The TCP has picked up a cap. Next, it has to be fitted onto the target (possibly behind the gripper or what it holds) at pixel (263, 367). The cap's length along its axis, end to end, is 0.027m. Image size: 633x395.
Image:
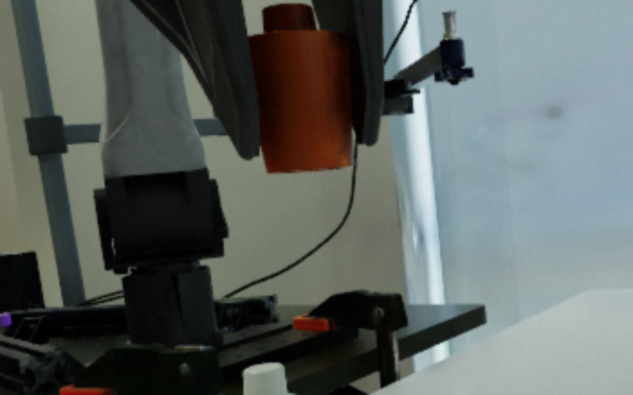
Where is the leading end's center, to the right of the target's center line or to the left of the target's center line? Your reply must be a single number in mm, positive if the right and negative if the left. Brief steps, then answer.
Leading end at [310, 170], target at [263, 367]
Gap along the axis ≈ 31.5 mm
Pushed straight on, it lands at [330, 350]
Its miss has a component of 68.7 px to the right
Scale that way ≈ 5.94 px/mm
Offset = 68.7 / 5.94 = 11.6 mm
Answer: +11.6
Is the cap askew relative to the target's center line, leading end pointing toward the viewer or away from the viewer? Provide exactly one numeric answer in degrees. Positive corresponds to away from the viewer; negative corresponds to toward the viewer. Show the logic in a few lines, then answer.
Leading end at [310, 170]
20 mm back along its center line: [299, 51]
If it were straight, that would be at [297, 52]
The difference has a component of 0.1 px toward the viewer
At about 1.05 px/mm, that's 0.1 / 1.05 = 0.1 mm
Its back end leans asin(0.1 / 20) = 0° that way
Answer: 0
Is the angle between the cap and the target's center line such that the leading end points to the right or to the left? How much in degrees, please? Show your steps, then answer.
Leading end at [310, 170]
20 mm back along its center line: [299, 51]
If it were straight, that would be at [297, 52]
The difference has a component of 2.0 px to the right
At about 5.96 px/mm, that's 2.0 / 5.96 = 0.3 mm
Its back end leans asin(0.3 / 20) = 1° that way, so its leading end points to the left
Answer: left, 1°
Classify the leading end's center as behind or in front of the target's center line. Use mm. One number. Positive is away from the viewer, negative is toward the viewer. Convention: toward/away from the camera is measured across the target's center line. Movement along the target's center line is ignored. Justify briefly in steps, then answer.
Leading end at [310, 170], target at [263, 367]
Gap along the axis ≈ 31.5 mm
Pushed straight on, it lands at [330, 350]
Its miss has a component of 8.1 px away from the viewer
Scale that way ≈ 1.09 px/mm
Offset = 8.1 / 1.09 = 7.4 mm
Answer: +7.4
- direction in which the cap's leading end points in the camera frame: [0.08, 0.99, 0.12]
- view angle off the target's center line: 79°
